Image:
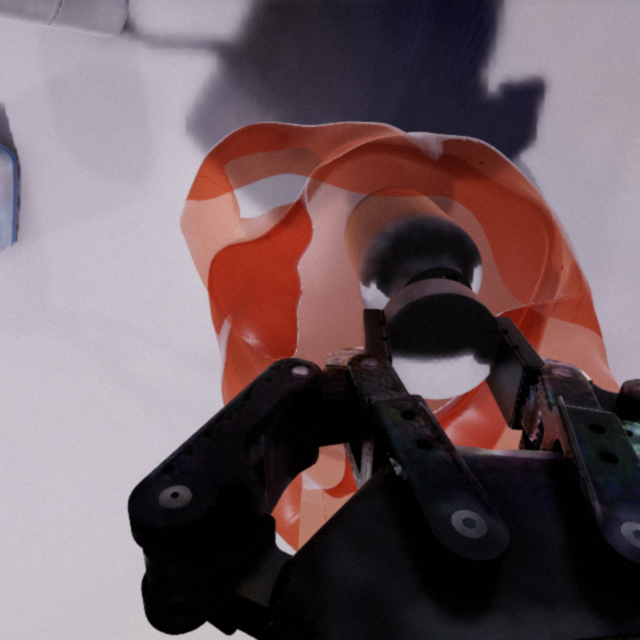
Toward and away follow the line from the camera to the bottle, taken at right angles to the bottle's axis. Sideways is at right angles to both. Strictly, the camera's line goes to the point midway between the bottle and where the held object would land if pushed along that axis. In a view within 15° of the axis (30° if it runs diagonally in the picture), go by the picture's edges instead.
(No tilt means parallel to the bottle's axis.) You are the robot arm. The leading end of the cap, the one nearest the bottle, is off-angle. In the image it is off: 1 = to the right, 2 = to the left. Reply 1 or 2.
1
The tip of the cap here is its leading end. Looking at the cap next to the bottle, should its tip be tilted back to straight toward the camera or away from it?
Its tip should be tilted back toward the camera.
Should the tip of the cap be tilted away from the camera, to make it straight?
No
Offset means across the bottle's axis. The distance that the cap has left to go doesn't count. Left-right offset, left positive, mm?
6.5 mm
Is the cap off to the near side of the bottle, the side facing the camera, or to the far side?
near
